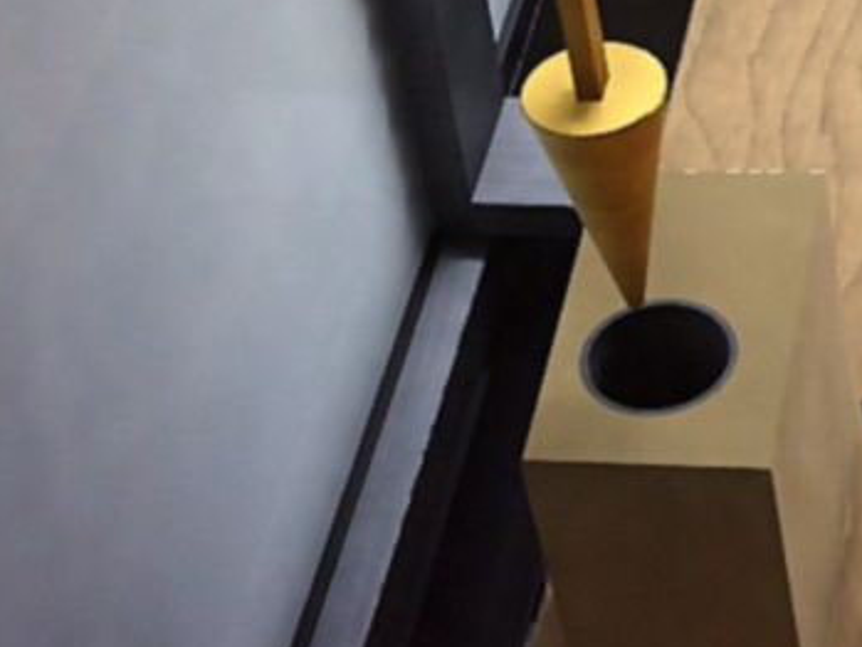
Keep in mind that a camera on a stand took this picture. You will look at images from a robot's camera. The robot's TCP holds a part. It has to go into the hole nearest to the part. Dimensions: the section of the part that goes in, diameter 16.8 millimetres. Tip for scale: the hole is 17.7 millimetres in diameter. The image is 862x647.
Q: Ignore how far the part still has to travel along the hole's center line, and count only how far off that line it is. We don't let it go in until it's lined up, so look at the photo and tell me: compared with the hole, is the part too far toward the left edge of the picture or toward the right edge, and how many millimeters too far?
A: Toward the left edge, 1 mm
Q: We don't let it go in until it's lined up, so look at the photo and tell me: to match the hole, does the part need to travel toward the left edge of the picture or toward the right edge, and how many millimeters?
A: Toward the right edge, 1 mm
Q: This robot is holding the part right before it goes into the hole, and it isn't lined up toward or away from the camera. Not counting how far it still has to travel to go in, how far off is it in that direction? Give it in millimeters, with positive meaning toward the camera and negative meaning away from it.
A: -2 mm
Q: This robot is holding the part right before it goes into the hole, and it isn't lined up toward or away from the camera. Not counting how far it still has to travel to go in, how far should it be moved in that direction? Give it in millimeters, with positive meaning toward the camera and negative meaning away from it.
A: +2 mm
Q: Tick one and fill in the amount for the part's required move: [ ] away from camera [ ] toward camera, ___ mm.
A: Toward camera, 2 mm
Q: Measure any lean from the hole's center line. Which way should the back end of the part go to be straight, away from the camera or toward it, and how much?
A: Toward the camera, 2 degrees.
